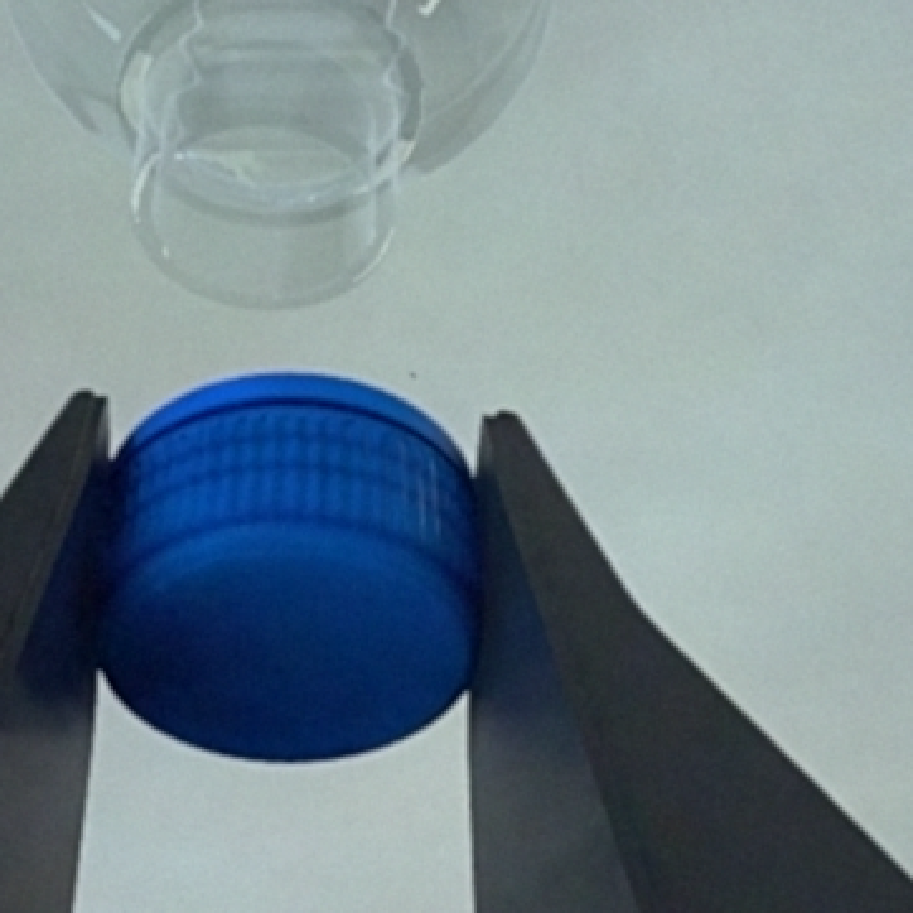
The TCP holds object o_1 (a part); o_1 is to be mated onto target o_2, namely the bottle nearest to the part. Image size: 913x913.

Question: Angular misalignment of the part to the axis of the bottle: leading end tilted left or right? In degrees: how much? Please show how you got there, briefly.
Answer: Leading end at (289, 508)
10 mm back along its center line: (288, 600)
If it were straight, that would be at (285, 607)
The difference has a component of 3.0 px right
At about 12.29 px/mm, that's 3.0 / 12.29 = 0.2 mm
Its tail end leans asin(0.2 / 10) = 1° that way, so its leading end points left
Answer: left, 1 degree

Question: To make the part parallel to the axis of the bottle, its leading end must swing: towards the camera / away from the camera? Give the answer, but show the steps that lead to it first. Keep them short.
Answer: If it were straight, the part would be seen about 54° from end-on
It's seen about 48° from end-on
Its tail end leans 54 - 48 = 6° towards the camera, so its leading end points away from the camera
Answer: towards

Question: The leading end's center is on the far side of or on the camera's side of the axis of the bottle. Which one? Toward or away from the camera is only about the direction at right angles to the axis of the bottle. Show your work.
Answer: Leading end at (289, 508), bottle at (263, 218)
Gap along the axis ≈ 34.7 mm
Pushed straight on, it lands at (301, 227)
Its miss has a component of 6.5 px away from the camera
Scale that way ≈ 7.53 px/mm
Offset = 6.5 / 7.53 = 0.9 mm
Answer: far side
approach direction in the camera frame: [0.03, -0.81, 0.59]
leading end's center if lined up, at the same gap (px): (244, 500)
